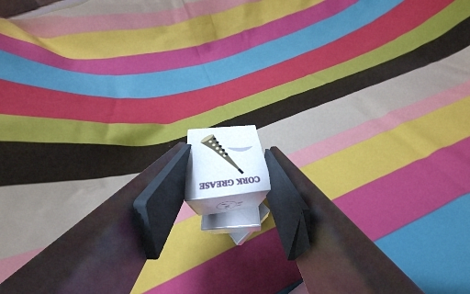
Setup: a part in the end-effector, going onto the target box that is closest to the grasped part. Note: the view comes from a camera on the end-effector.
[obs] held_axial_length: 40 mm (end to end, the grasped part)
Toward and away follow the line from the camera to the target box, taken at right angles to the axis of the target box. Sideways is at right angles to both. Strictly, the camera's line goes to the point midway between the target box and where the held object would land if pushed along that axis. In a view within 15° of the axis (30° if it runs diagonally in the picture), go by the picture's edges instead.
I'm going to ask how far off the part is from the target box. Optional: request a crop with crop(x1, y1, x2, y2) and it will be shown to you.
crop(170, 110, 320, 260)
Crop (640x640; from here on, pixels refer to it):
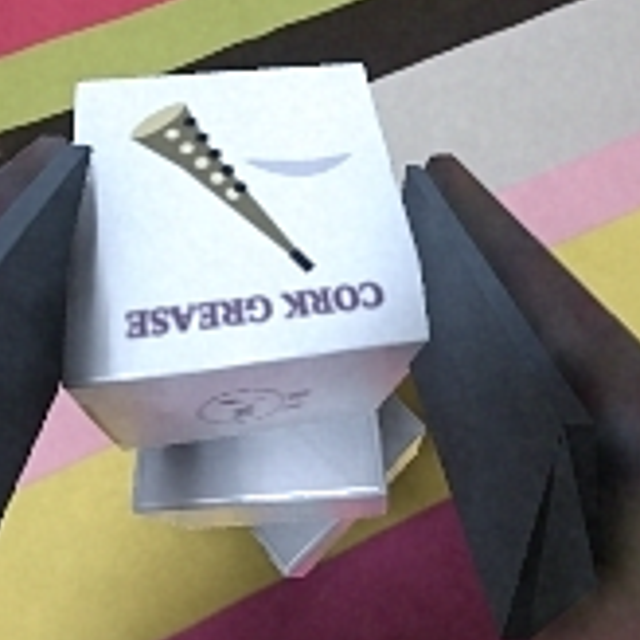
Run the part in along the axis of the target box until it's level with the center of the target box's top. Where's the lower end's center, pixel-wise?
[240, 320]
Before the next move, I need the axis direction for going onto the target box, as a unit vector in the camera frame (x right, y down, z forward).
[0.13, 0.57, 0.81]
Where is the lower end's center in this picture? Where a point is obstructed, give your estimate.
[236, 311]
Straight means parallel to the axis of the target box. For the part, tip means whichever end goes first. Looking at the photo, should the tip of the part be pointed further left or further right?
It should be pointed further right.
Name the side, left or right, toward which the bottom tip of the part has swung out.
left
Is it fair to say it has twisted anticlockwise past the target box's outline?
Yes
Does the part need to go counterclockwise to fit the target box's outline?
No
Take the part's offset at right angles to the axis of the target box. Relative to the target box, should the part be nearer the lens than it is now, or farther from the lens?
Nearer
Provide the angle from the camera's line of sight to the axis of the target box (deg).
19.5
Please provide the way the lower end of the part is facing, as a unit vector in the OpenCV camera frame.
[-0.06, 0.57, 0.82]
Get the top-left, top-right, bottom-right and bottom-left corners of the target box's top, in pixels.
[150, 248], [354, 227], [390, 497], [128, 515]
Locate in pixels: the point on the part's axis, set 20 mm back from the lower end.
[237, 262]
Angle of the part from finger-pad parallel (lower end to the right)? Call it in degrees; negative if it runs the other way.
0.0
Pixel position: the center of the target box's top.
[253, 355]
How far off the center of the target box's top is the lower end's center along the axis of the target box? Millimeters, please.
4 mm
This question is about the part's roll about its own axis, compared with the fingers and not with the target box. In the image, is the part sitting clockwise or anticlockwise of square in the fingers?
anticlockwise
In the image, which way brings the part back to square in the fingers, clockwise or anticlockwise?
clockwise
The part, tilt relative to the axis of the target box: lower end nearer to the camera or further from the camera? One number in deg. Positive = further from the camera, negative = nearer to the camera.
+5.6
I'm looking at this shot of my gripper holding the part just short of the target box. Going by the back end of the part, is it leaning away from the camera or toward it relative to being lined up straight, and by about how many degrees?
Toward the camera, 5.6°
